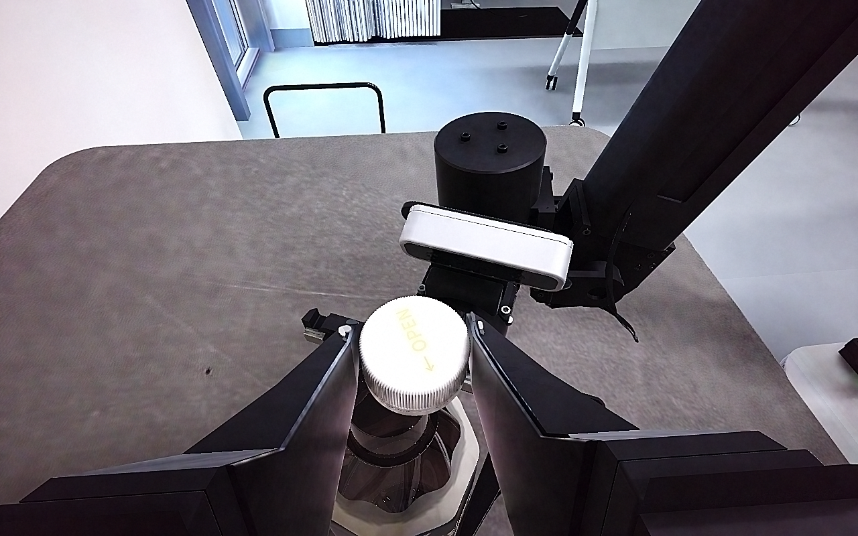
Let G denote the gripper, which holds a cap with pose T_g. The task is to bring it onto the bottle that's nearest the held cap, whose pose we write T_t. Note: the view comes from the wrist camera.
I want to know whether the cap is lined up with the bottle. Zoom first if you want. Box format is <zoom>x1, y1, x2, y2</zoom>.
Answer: <zoom>310, 240, 570, 500</zoom>
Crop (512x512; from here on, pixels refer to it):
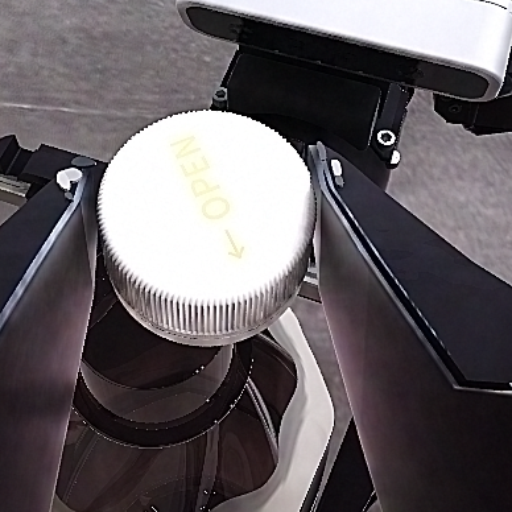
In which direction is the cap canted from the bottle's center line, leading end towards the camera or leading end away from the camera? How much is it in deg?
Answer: away, 3 degrees
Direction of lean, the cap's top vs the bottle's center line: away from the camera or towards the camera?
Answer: towards
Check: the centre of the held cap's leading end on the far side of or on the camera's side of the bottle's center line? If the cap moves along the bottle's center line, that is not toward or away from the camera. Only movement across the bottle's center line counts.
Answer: far side
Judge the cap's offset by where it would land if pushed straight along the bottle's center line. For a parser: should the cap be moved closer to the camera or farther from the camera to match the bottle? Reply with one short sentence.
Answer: It should be moved closer to the camera.
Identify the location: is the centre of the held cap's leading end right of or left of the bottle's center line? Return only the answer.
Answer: right
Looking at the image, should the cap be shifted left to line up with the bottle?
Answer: Yes
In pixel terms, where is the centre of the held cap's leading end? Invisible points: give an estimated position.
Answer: x=207, y=247
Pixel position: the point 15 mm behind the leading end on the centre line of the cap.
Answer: x=207, y=197
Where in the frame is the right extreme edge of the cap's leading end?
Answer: x=306, y=236
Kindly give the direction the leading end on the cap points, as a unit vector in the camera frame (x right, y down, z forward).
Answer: [-0.02, 0.63, 0.78]
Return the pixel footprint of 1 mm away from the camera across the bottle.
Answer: 6.3
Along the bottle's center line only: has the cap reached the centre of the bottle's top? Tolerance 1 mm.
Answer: no
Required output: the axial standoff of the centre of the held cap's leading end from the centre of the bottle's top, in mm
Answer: 5 mm
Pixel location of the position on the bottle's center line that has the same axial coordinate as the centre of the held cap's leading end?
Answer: x=148, y=289
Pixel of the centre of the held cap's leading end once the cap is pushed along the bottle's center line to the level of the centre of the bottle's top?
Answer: x=208, y=264
